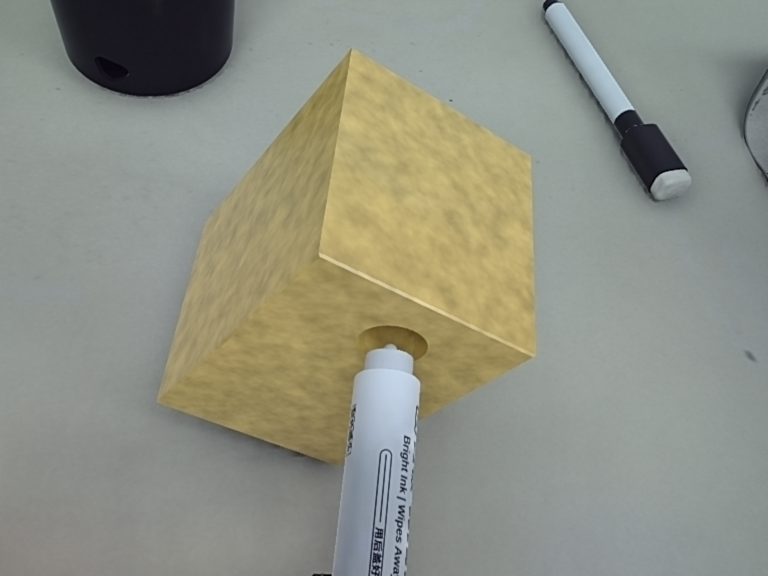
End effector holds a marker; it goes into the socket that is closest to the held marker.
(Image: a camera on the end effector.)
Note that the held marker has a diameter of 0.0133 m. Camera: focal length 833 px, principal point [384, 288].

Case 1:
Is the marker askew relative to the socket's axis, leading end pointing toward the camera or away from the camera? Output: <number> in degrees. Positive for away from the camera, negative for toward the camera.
-7
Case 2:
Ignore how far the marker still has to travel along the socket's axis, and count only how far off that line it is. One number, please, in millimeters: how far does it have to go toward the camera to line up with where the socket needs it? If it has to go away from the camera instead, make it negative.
-4 mm
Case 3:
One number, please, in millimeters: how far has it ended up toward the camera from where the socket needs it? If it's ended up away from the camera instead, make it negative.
+4 mm
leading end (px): [390, 344]
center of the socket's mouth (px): [392, 345]
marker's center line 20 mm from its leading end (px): [382, 437]
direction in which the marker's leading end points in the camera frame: [0.09, -0.88, 0.47]
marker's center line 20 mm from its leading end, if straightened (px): [382, 432]
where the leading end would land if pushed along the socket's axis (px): [391, 334]
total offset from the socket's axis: 4 mm
